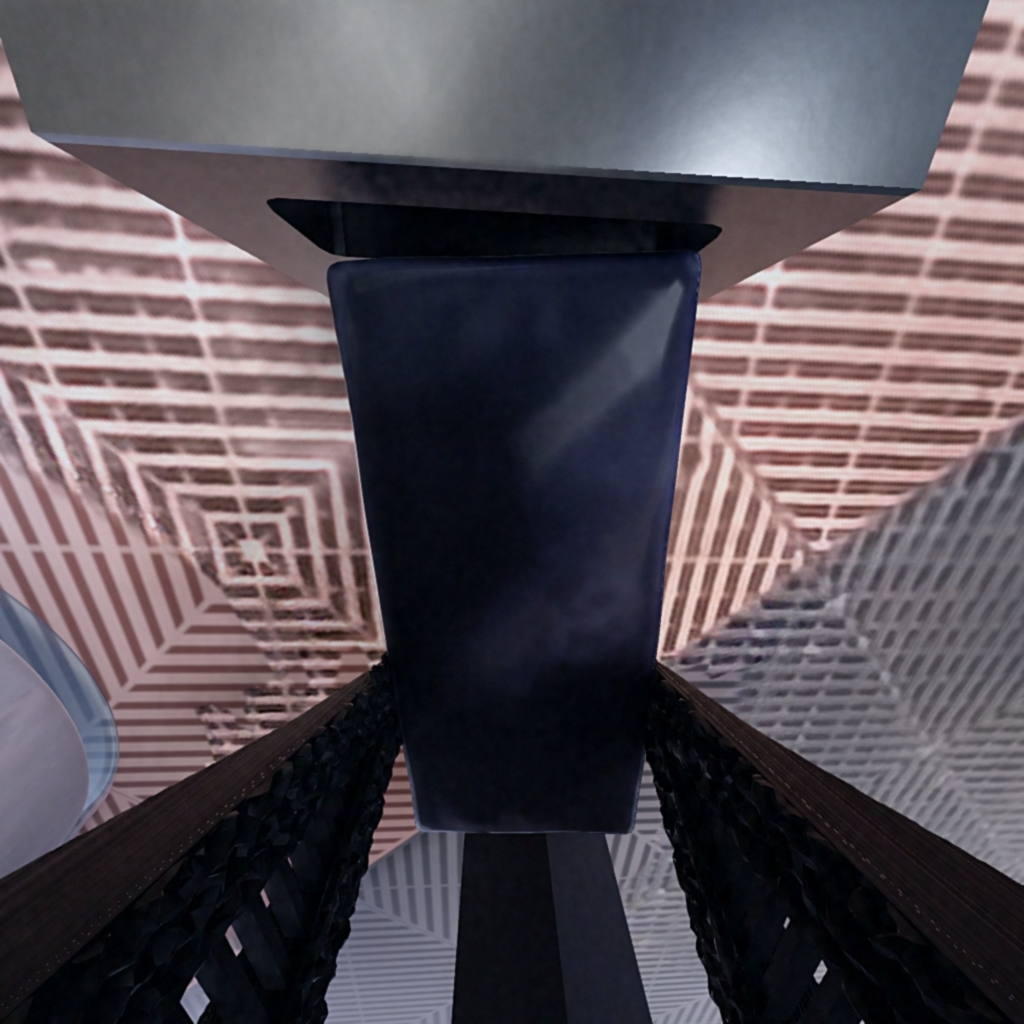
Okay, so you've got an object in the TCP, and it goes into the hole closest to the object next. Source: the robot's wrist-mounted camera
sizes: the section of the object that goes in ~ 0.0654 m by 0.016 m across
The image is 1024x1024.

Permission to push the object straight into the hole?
Not yet. Tilt the object's tail end 4 degrees to the left and 3 degrees further from the camera, pivoting on its leading end. Move the object 2 mm to the left and 2 mm nearer to the camera. Then slide it straight in.

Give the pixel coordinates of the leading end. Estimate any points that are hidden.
(509, 265)

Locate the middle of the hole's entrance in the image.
(498, 243)

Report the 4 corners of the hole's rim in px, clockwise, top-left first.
(253, 196), (732, 225), (668, 275), (329, 256)

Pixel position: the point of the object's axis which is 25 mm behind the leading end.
(513, 405)

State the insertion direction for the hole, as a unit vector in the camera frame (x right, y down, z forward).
[0.05, -0.94, -0.32]

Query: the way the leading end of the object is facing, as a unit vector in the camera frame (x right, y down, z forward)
[-0.03, -0.96, -0.29]

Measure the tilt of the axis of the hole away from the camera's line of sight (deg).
70 degrees

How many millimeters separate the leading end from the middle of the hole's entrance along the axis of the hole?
2 mm

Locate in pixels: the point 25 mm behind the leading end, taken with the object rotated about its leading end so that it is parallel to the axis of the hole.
(504, 405)

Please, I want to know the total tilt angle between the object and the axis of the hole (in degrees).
5 degrees
